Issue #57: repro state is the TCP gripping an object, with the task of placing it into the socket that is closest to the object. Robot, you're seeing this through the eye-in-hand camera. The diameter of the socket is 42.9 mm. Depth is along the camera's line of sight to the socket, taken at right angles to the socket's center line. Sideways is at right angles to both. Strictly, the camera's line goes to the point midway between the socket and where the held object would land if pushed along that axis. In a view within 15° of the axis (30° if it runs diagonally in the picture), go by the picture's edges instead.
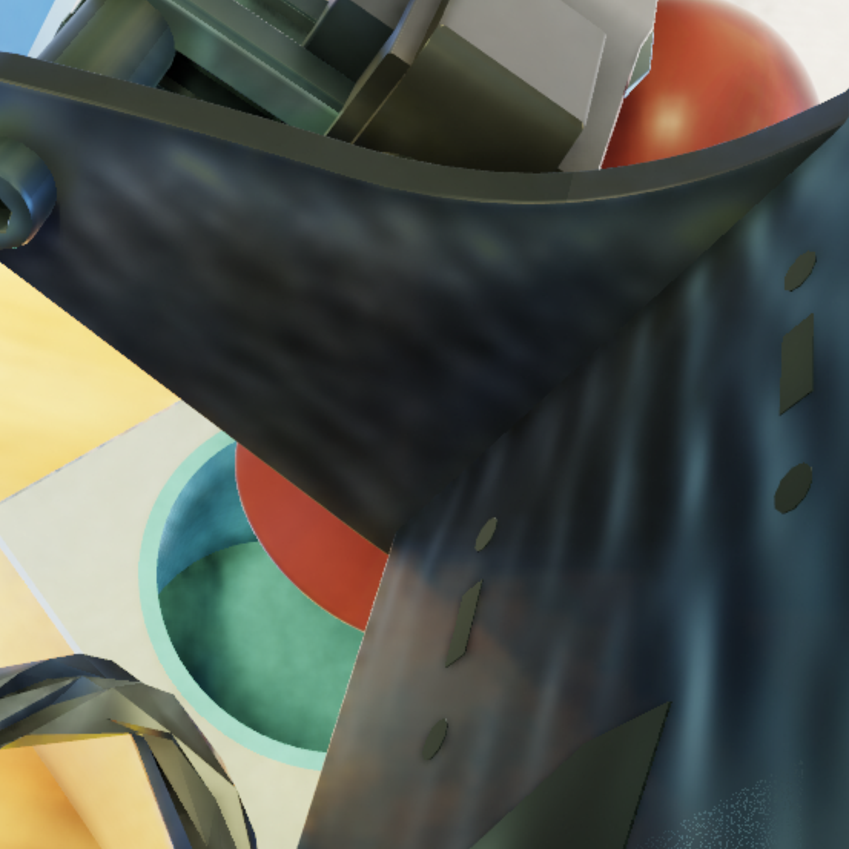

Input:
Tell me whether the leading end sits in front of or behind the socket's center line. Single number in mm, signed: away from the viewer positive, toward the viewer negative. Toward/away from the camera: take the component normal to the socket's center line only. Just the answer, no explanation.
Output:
5.7
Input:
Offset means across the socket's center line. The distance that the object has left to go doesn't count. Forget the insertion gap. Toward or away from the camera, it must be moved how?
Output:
Toward the camera
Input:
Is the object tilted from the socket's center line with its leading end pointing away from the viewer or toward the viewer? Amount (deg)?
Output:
20 degrees toward
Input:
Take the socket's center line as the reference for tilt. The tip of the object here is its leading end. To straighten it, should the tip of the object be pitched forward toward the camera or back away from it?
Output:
The tip should be pitched back away from the camera.
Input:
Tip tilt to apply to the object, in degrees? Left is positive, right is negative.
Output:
-7°
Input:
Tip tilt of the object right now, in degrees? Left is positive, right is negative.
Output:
+7°
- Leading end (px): [382, 509]
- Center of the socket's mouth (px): [334, 575]
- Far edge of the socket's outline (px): [406, 443]
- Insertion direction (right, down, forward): [-0.25, 0.54, 0.80]
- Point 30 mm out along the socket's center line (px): [394, 464]
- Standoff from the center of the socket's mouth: 10.0 mm
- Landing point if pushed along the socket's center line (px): [363, 543]
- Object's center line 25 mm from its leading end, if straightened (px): [439, 406]
